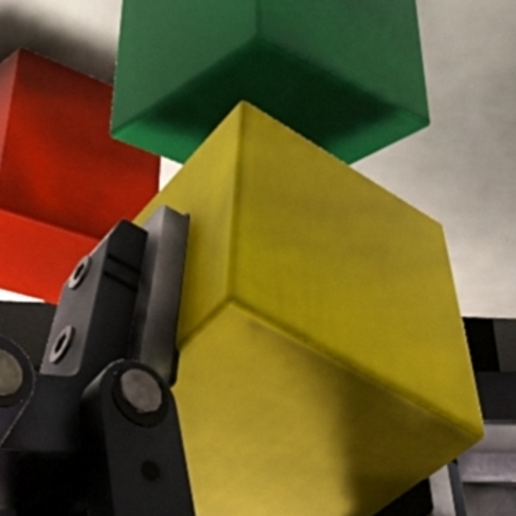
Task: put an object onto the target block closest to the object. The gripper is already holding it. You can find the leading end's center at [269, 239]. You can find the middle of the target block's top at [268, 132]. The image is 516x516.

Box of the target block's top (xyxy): [105, 36, 434, 203]
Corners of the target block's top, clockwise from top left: [105, 137], [258, 36], [434, 126], [276, 203]
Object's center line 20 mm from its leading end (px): [267, 314]
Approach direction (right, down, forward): [-0.01, -0.84, 0.55]
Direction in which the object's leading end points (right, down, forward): [0.02, -0.55, 0.84]
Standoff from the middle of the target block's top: 24.6 mm
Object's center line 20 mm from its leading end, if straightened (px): [270, 338]
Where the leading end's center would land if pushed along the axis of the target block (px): [268, 132]
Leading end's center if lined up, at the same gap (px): [269, 239]
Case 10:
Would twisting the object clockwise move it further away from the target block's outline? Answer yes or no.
No
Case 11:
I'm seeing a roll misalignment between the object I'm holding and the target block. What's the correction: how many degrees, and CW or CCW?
5.0° CW
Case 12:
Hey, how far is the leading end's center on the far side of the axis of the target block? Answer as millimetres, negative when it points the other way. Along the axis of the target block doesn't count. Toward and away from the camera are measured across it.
0.3
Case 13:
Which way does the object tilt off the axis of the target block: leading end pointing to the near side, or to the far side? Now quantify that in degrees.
Far side, 23.9 degrees
